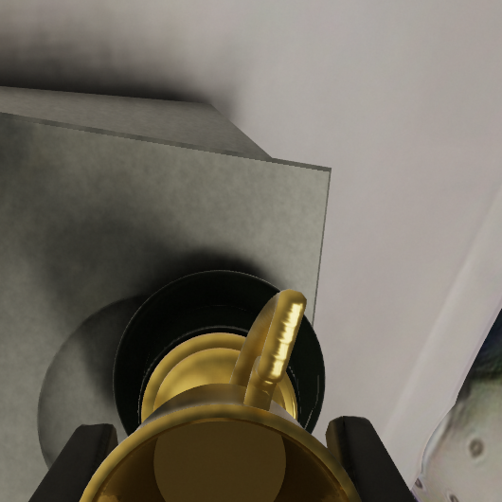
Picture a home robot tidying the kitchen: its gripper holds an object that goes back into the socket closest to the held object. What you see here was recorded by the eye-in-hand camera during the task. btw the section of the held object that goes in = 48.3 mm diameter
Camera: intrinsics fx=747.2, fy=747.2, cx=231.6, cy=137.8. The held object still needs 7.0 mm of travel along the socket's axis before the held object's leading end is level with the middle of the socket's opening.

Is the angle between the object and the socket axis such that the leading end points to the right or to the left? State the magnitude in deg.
15 degrees right
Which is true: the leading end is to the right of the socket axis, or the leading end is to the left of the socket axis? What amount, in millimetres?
14 mm right
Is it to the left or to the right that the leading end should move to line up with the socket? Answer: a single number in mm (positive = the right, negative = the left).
-14
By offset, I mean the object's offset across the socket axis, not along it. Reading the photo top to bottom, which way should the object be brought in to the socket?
Toward the bottom
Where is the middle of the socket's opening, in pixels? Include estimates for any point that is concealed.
(154, 407)
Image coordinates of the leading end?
(219, 377)
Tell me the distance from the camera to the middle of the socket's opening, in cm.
18.5 cm
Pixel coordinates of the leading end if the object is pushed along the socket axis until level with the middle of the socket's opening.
(211, 371)
